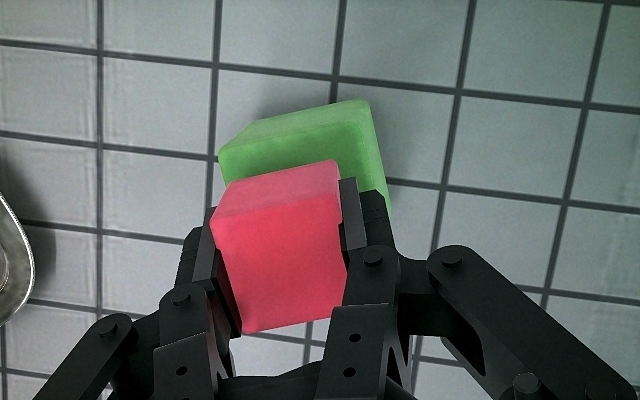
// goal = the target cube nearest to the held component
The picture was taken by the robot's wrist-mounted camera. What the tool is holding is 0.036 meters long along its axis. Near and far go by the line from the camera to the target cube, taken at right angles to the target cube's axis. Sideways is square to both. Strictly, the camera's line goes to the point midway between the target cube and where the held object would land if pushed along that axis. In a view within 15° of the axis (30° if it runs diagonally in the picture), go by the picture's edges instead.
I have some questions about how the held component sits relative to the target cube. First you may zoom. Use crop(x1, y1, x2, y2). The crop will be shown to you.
crop(140, 40, 490, 390)
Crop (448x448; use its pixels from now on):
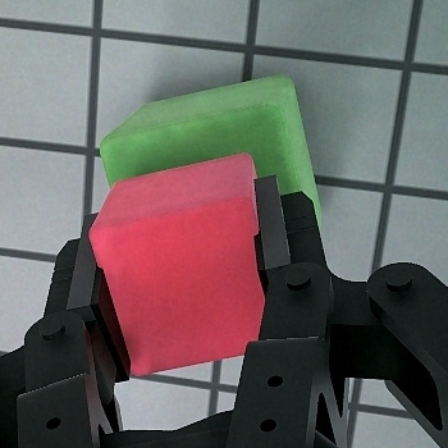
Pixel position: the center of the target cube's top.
(206, 210)
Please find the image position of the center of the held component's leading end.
(198, 232)
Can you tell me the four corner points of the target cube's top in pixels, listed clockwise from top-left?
(97, 143), (276, 105), (314, 276), (143, 306)
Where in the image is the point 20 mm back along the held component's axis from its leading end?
(193, 262)
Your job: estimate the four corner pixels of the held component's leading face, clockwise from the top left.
(112, 180), (250, 149), (282, 282), (149, 309)
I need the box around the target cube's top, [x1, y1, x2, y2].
[97, 105, 314, 306]
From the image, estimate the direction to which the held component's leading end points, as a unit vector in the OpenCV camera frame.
[0.03, -0.32, 0.95]
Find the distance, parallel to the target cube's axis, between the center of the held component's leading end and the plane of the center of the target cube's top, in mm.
10.1 mm
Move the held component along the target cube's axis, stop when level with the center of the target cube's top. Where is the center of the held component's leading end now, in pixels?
(204, 219)
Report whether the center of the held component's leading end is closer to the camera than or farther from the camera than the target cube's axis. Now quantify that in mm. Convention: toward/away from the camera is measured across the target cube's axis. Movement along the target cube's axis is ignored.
2.6 mm farther
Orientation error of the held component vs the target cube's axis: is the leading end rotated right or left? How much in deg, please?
6° left
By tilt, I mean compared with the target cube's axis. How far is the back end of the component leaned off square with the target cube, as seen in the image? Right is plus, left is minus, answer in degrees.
6°
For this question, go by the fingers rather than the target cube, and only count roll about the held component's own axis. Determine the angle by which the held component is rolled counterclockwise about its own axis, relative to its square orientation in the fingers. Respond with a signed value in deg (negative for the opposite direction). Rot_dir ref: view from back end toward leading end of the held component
0
